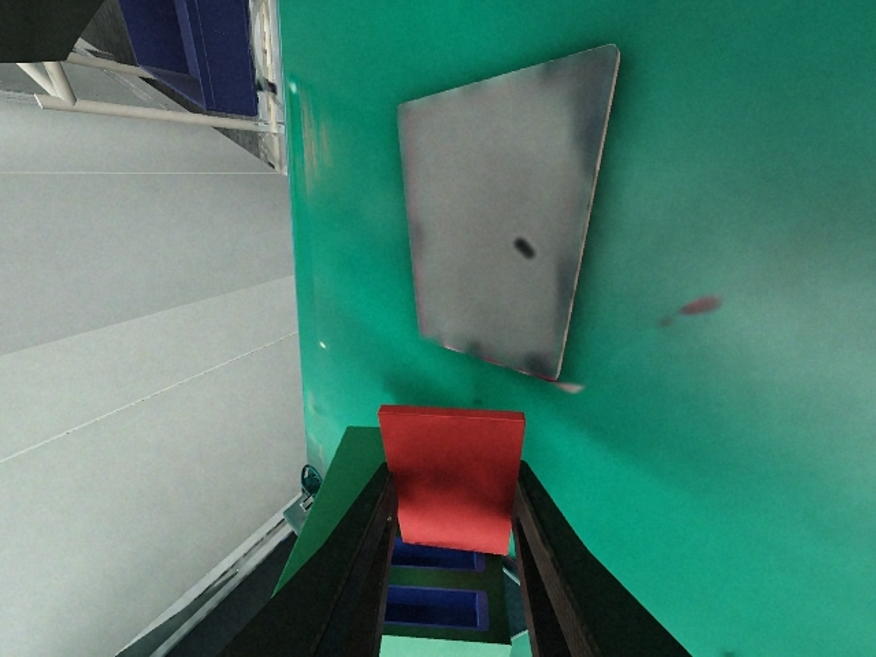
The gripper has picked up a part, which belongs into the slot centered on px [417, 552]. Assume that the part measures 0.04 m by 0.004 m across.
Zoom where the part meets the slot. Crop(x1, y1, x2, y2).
crop(330, 277, 710, 657)
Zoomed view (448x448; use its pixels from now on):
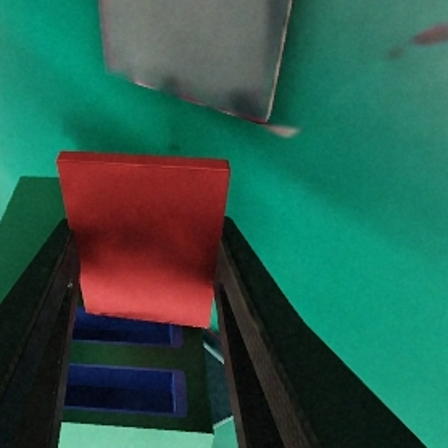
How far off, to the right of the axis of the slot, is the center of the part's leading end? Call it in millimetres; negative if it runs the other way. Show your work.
Leading end at x=146, y=314, slot at x=103, y=324
Gap along the axis ≈ 1.6 mm
Pushed straight in, it lands at x=146, y=317
Its miss has a component of 44.3 px to the right
Scale that way ≈ 3.07 px/mm
Offset = 44.3 / 3.07 = 14.4 mm
=> 14.4
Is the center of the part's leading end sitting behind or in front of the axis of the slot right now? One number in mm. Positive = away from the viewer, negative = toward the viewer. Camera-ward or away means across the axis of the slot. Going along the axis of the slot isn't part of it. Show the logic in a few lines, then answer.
Leading end at x=146, y=314, slot at x=103, y=324
Gap along the axis ≈ 1.6 mm
Pushed straight in, it lands at x=146, y=317
Its miss has a component of 0.9 px away from the viewer
Scale that way ≈ 3.58 px/mm
Offset = 0.9 / 3.58 = 0.3 mm
=> 0.3
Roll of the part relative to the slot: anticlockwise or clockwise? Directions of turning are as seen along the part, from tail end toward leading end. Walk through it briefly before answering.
Across its leading end, its midline runs from x=87, y=307 to x=209, y=322
Matched to the slot, that would run from x=86, y=311 to x=208, y=317
So it's rolled about 4° clockwise
=> clockwise
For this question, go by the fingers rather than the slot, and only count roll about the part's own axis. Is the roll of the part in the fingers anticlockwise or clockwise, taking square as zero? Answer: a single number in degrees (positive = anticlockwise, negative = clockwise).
-5
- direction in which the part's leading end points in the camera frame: [0.05, 0.88, 0.46]
